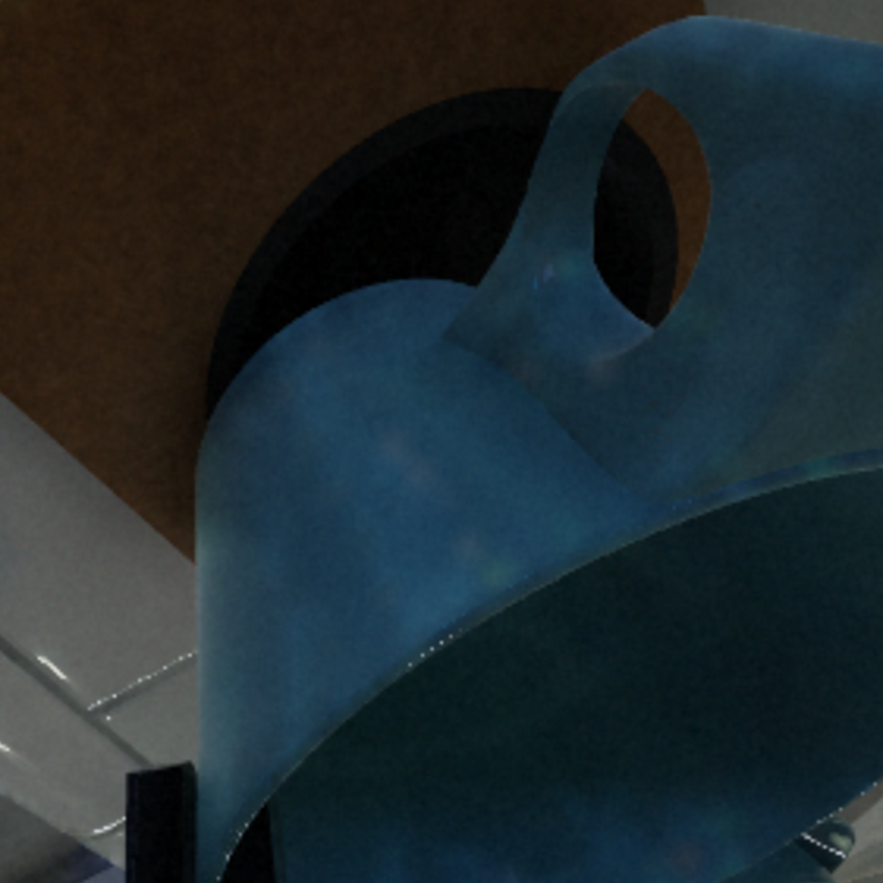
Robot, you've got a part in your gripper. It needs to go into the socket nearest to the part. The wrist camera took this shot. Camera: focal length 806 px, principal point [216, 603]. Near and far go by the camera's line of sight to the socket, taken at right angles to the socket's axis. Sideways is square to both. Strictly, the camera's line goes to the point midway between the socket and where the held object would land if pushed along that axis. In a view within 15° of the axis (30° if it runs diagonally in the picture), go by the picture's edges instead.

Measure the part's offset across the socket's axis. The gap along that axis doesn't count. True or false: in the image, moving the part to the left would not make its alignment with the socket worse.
False

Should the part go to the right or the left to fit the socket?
It should go to the right.

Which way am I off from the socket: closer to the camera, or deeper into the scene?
Deeper into the scene.

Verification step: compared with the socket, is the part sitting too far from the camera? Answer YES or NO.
YES
